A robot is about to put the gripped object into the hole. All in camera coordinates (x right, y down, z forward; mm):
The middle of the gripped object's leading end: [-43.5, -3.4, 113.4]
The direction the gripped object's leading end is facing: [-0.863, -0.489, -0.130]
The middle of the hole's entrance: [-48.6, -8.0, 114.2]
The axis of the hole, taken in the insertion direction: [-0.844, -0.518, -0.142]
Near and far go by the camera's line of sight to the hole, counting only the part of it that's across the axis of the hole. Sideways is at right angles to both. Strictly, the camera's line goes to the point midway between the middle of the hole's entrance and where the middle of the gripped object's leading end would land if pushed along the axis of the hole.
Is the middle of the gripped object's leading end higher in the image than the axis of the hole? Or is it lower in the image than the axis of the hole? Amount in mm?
lower, 2 mm

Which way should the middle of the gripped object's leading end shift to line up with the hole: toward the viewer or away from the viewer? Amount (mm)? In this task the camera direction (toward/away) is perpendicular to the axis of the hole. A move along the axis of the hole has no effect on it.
away, 2 mm

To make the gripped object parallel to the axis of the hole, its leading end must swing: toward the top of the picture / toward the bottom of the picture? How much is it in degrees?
up, 2 degrees

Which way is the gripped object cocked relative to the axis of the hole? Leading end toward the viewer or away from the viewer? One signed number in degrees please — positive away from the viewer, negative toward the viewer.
1
